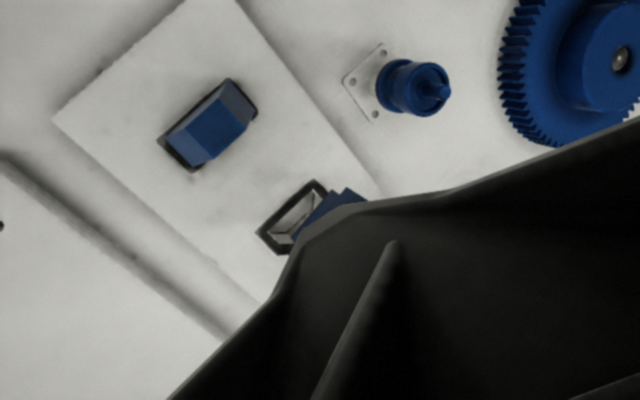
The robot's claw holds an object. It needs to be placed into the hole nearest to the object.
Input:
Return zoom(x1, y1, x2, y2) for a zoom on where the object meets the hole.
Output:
zoom(240, 140, 390, 290)
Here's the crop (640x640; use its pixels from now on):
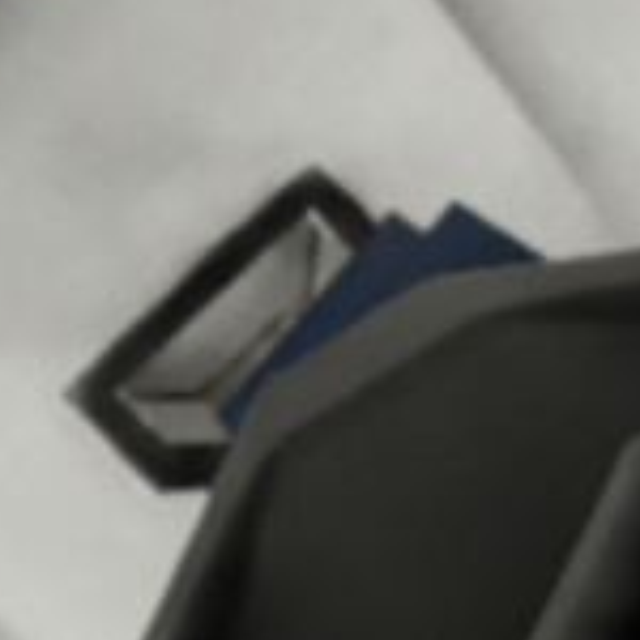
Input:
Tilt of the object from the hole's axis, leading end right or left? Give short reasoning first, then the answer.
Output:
Leading end at (349, 351)
10 mm back along its center line: (398, 400)
If it were straight, that would be at (413, 411)
The difference has a component of 15.0 px left
At about 16.48 px/mm, that's 15.0 / 16.48 = 0.9 mm
Its back end leans asin(0.9 / 10) = 5° that way, so its leading end points right
Answer: Right
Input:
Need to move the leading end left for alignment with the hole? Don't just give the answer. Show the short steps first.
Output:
Leading end at (349, 351), hole at (257, 344)
Gap along the axis ≈ 13.3 mm
Pushed straight in, it lands at (277, 283)
Its miss has a component of 21.1 px right
Scale that way ≈ 14.11 px/mm
Offset = 21.1 / 14.11 = 1.5 mm
Answer: Yes
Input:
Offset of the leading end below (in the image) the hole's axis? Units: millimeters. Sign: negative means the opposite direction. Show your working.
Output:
Leading end at (349, 351), hole at (257, 344)
Gap along the axis ≈ 13.3 mm
Pushed straight in, it lands at (277, 283)
Its miss has a component of 58.4 px toward the top of the picture
Scale that way ≈ 13.88 px/mm
Offset = 58.4 / 13.88 = 4.2 mm
Answer: -4.2
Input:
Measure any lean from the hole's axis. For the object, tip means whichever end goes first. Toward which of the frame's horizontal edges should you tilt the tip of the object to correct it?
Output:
Toward the top edge
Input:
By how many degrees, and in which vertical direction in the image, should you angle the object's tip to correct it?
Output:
4° up
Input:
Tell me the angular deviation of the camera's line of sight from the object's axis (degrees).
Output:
23°
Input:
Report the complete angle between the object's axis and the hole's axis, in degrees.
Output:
7°
